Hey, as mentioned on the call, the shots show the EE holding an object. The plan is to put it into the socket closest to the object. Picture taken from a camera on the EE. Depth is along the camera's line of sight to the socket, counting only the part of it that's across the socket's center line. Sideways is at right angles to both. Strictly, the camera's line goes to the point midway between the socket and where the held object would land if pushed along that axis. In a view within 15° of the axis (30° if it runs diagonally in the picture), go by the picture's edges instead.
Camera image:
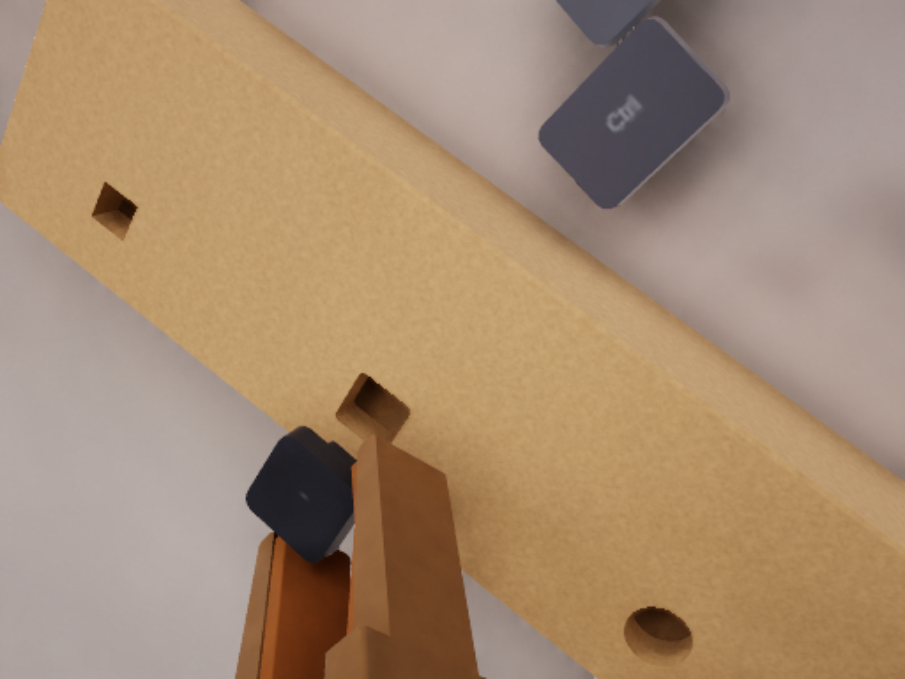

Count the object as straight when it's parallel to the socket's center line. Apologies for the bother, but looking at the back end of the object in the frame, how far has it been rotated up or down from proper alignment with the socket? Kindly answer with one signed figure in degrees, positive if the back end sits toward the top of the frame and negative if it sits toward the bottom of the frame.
+6°

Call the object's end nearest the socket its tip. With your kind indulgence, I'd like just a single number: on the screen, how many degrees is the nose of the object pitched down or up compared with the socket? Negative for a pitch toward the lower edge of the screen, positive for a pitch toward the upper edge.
-6°

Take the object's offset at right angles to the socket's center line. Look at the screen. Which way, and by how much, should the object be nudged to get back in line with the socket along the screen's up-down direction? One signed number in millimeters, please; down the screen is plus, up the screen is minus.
-4.1 mm

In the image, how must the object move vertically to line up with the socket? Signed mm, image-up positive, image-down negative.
+4.1 mm

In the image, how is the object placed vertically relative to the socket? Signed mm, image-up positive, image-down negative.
-4.1 mm

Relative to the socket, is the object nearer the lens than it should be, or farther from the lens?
Farther

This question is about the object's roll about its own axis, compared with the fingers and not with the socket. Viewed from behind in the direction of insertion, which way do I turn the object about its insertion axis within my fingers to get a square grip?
Clockwise

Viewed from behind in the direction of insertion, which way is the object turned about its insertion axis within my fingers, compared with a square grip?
Anticlockwise

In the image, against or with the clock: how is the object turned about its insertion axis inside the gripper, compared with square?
against the clock
